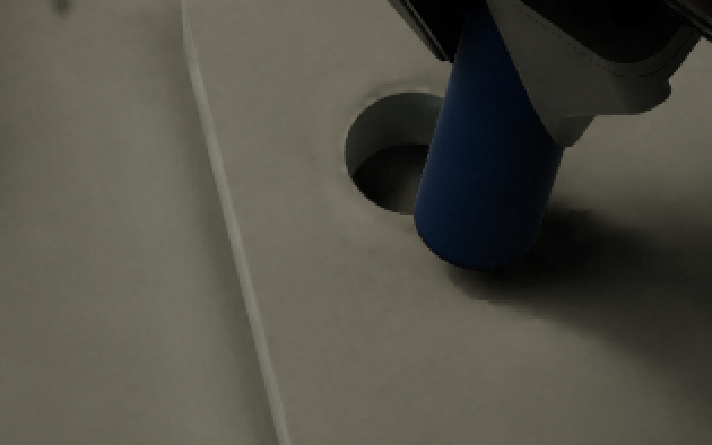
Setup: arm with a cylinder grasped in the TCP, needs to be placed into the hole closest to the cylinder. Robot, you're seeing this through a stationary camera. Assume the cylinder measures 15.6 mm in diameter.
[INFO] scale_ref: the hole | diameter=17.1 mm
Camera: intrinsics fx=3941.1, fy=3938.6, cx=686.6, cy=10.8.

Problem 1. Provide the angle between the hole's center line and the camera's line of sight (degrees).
27.9°
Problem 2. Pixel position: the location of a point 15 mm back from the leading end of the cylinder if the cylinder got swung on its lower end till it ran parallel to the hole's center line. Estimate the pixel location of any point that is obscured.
(479, 164)
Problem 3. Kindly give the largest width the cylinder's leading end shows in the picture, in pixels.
127 px
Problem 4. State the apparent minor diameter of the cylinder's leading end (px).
101 px
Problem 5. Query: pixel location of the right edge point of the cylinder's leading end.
(537, 229)
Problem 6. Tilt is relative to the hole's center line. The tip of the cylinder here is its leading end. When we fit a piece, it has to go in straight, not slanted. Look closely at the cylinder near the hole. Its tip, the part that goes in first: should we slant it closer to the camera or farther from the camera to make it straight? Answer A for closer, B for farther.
B
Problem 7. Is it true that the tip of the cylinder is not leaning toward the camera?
No
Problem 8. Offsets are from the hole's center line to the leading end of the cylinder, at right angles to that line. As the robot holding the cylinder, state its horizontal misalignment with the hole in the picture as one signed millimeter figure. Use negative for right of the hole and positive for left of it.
-8.0 mm
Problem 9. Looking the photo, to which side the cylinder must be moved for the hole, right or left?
Left
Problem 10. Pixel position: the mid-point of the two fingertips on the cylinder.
(528, 56)
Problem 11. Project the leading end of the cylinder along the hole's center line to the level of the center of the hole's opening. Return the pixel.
(474, 233)
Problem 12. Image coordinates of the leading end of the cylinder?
(475, 221)
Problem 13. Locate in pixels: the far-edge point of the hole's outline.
(418, 91)
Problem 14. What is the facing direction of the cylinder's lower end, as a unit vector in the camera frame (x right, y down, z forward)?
[-0.21, 0.61, 0.76]
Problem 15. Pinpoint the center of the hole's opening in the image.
(414, 152)
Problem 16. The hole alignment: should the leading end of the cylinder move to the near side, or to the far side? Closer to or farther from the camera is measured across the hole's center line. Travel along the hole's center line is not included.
far side
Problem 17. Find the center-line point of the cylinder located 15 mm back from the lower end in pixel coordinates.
(496, 149)
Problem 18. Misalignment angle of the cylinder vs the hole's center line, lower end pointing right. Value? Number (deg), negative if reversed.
-7.5
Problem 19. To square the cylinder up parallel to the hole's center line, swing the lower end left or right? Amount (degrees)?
right, 7.5°
